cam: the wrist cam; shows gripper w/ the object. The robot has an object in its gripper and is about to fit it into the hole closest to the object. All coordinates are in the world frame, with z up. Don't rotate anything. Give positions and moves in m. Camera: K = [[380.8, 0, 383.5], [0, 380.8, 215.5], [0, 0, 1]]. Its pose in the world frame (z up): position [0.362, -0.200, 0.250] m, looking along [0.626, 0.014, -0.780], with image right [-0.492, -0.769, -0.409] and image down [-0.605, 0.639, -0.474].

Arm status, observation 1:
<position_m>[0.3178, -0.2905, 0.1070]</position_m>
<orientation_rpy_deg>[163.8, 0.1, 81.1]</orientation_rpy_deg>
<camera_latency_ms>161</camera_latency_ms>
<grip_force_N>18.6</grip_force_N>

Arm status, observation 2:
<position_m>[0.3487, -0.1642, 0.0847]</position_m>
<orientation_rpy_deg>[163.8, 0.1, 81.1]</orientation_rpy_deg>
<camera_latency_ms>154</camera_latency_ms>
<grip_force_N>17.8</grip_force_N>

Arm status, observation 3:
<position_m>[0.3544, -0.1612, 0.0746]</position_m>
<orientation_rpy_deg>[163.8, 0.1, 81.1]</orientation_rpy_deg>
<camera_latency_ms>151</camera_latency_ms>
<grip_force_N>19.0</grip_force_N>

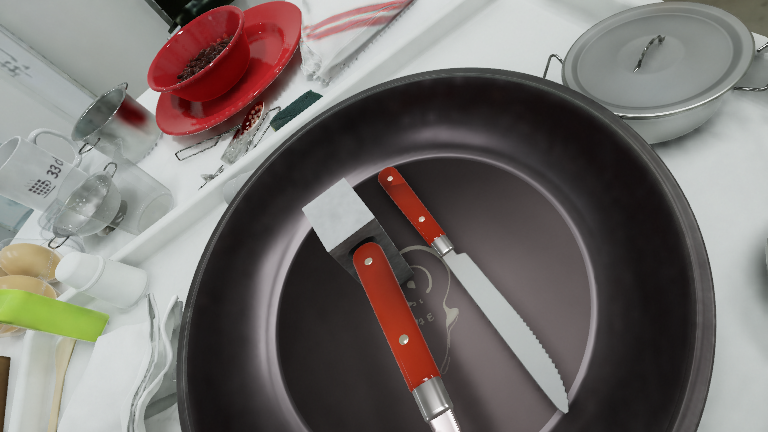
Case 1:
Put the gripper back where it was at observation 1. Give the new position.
[0.3178, -0.2905, 0.1070]
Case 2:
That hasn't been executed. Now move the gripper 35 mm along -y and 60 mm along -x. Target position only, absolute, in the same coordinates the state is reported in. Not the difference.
[0.2944, -0.1962, 0.0746]
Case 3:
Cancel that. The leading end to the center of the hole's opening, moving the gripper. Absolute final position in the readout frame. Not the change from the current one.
[0.3570, -0.1597, 0.0711]
